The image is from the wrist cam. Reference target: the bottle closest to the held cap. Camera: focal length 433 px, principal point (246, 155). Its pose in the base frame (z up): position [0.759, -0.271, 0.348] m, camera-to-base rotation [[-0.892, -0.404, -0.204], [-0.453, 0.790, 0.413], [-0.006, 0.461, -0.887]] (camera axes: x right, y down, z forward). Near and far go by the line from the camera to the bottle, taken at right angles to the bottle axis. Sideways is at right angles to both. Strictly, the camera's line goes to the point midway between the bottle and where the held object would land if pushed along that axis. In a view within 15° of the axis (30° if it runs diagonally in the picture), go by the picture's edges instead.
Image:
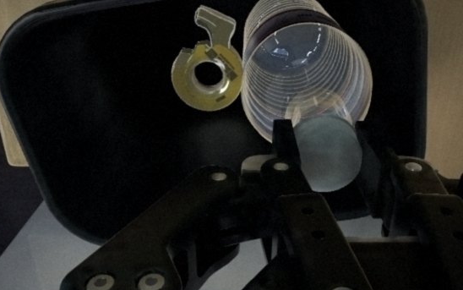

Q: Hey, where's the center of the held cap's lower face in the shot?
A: (321, 147)

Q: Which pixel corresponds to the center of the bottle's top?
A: (320, 129)

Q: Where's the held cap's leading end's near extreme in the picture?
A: (310, 115)

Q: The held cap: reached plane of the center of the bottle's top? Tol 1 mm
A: No

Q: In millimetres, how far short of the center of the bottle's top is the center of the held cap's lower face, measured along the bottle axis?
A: 2.8 mm

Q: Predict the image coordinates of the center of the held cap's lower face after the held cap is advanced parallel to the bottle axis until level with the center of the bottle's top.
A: (320, 144)

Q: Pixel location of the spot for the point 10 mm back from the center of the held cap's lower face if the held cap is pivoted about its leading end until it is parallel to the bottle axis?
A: (325, 159)

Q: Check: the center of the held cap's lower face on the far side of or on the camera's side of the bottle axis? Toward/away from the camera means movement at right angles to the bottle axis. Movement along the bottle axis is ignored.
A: Far side

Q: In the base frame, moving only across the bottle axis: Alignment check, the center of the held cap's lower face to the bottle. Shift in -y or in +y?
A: -y

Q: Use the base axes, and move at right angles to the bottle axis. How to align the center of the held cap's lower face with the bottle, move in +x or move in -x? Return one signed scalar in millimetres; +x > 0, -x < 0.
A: +3.5

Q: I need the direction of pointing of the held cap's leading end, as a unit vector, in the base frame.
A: [0.01, 0.00, -1.00]

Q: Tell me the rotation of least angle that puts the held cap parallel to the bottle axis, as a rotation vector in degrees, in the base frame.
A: [0, 0, 0]
